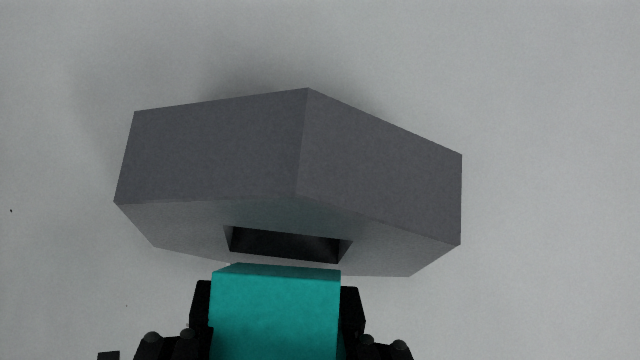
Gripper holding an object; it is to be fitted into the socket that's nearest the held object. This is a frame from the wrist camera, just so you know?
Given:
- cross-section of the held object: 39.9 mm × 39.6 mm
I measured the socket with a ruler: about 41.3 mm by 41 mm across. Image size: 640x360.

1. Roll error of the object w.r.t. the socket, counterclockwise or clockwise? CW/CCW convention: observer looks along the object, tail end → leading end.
counterclockwise
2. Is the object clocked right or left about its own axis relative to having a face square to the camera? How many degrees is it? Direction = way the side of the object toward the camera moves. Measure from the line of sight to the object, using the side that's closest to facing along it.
6 degrees left
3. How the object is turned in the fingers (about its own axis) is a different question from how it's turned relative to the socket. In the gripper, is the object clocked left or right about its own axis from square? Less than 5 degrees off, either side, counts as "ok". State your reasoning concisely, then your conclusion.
Across its leading end, its midline runs from [225, 266] to [341, 274]
Square in the fingers, that would run from [223, 266] to [340, 273]
So it's rolled about 9° left
Answer: left
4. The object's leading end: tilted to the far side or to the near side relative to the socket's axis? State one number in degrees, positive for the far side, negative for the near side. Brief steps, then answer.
If it were straight, the object would be seen about 80° from end-on
It's seen about 95° from end-on
Its tail end leans 95 - 80 = 15° to the far side, so its leading end points to the near side
Answer: -15
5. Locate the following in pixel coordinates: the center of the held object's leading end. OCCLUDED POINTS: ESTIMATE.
[282, 270]
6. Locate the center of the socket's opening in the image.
[285, 246]
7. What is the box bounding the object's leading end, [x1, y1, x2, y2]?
[211, 261, 341, 280]
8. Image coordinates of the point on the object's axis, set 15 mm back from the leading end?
[279, 314]
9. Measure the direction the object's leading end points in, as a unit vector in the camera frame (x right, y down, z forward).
[0.07, -0.99, 0.07]
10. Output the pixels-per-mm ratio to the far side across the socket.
0.6
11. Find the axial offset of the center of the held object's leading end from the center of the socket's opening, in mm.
8.2
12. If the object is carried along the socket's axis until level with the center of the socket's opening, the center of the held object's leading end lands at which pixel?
[285, 246]
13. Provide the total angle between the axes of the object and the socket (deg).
15
